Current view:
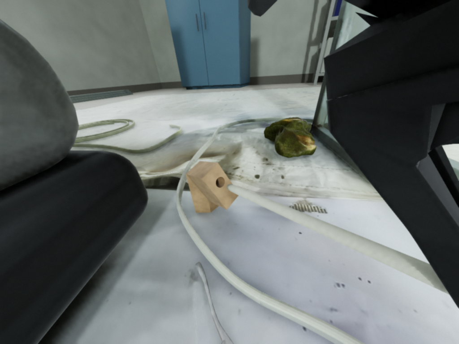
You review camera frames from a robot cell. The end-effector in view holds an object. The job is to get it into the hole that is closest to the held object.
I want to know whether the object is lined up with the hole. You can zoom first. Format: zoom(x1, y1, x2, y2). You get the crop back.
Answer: zoom(180, 130, 280, 230)
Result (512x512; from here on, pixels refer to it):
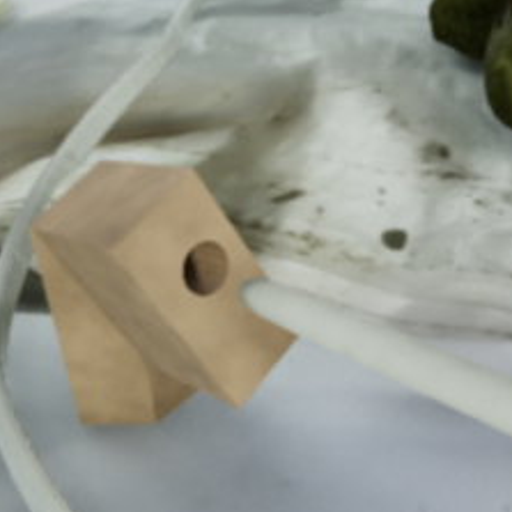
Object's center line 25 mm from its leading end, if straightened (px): [334, 315]
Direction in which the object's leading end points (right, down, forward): [-0.61, -0.19, 0.77]
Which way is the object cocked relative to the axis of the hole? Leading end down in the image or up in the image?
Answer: Up
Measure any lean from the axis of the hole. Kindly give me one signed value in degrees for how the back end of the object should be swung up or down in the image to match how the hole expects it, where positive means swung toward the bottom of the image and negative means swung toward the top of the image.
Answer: -5°
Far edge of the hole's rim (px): [227, 274]
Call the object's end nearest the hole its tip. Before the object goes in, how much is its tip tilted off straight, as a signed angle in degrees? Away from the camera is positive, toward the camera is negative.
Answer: -2°
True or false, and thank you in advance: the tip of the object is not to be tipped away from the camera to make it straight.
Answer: False
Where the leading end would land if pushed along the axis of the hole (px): [242, 288]
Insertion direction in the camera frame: [-0.61, -0.10, 0.79]
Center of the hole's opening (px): [206, 268]
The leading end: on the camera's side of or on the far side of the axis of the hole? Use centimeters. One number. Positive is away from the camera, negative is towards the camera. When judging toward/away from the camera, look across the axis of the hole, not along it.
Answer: 0.97
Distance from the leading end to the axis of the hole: 0.99 cm
